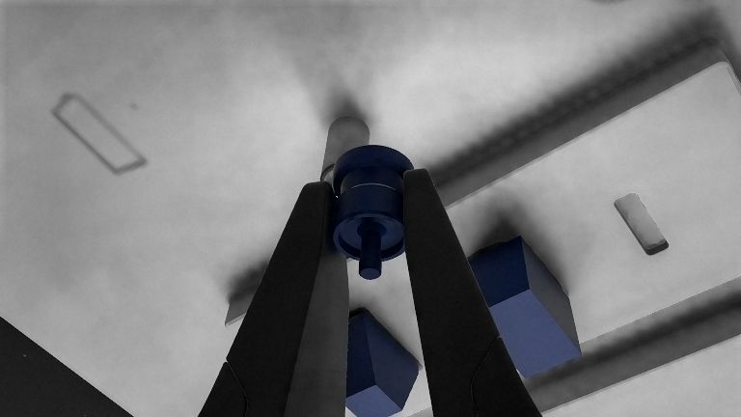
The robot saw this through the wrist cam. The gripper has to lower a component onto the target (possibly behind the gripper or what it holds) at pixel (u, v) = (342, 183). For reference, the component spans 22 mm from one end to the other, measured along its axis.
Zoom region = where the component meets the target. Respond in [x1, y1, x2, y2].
[250, 90, 460, 300]
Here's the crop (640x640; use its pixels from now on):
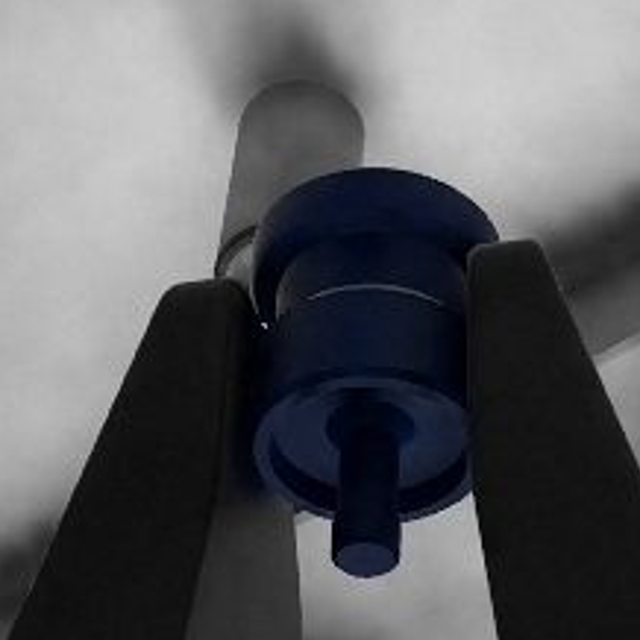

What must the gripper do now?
Swing the component's tail end 11 degrees toward the viewer, pivoting on its leading end. Shift the component 5.3 mm to the left and 4.4 mm away from the viewer. Then guide it straight on.

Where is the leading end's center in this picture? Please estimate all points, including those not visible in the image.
[377, 252]

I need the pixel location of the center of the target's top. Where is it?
[283, 284]

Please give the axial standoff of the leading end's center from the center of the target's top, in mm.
2.0 mm

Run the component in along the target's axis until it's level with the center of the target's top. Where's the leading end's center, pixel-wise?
[378, 233]

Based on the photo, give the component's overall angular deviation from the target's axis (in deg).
11 degrees
